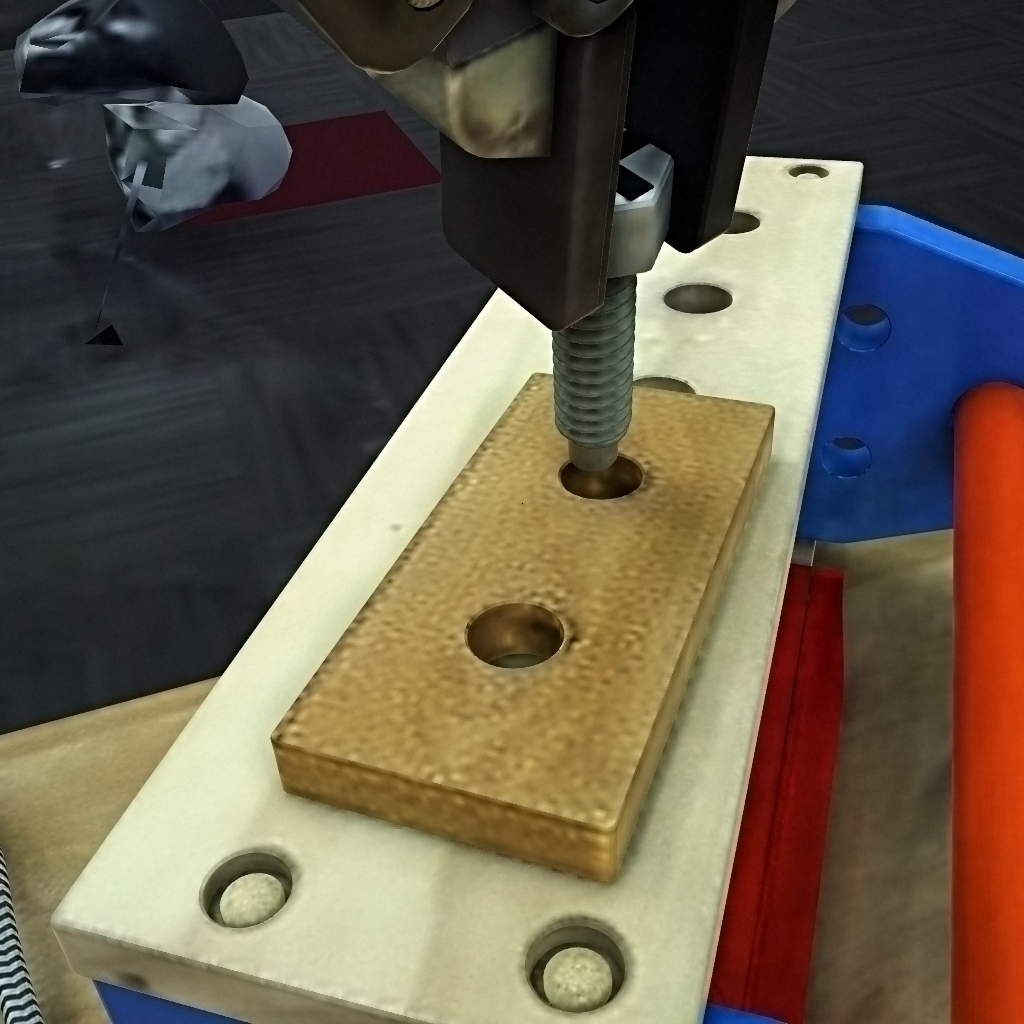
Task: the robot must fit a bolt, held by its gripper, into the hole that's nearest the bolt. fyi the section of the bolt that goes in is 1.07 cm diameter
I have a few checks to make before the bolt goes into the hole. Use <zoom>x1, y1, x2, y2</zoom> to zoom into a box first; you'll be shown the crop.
<zoom>390, 250, 780, 640</zoom>
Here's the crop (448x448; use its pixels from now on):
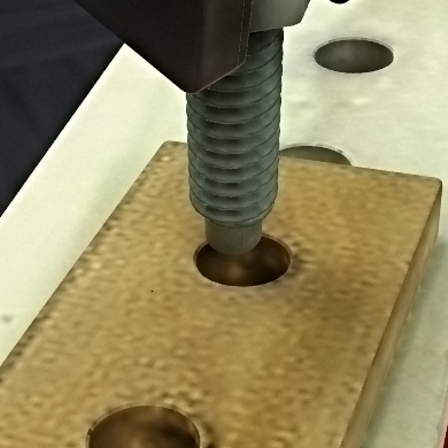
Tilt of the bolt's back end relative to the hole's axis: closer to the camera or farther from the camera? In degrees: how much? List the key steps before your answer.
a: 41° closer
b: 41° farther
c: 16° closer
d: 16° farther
If it were straight, the bolt would be seen about 57° from end-on
It's seen about 41° from end-on
Its back end leans 57 - 41 = 16° closer to the camera, so its leading end points farther from the camera
Answer: c
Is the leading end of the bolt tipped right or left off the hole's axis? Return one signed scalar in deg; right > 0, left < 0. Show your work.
Leading end at (233, 235)
20 mm back along its center line: (233, 124)
If it were straight, that would be at (230, 96)
The difference has a component of 2.3 px right
At about 8.42 px/mm, that's 2.3 / 8.42 = 0.3 mm
Its back end leans asin(0.3 / 20) = 1° that way, so its leading end points left
Answer: -1
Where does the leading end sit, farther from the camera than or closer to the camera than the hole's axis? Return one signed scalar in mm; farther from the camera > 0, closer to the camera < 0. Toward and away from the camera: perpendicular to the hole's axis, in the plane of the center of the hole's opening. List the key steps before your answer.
Leading end at (233, 235), hole at (242, 257)
Gap along the axis ≈ 2.4 mm
Pushed straight in, it lands at (233, 250)
Its miss has a component of 7.3 px farther from the camera
Scale that way ≈ 4.32 px/mm
Offset = 7.3 / 4.32 = 1.7 mm
Answer: 1.7
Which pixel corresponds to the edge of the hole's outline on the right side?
(290, 257)
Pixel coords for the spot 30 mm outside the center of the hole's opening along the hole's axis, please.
(240, 44)
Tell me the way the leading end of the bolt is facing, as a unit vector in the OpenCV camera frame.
[0.05, 0.61, 0.79]
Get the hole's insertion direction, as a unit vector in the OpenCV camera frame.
[0.06, 0.81, 0.59]
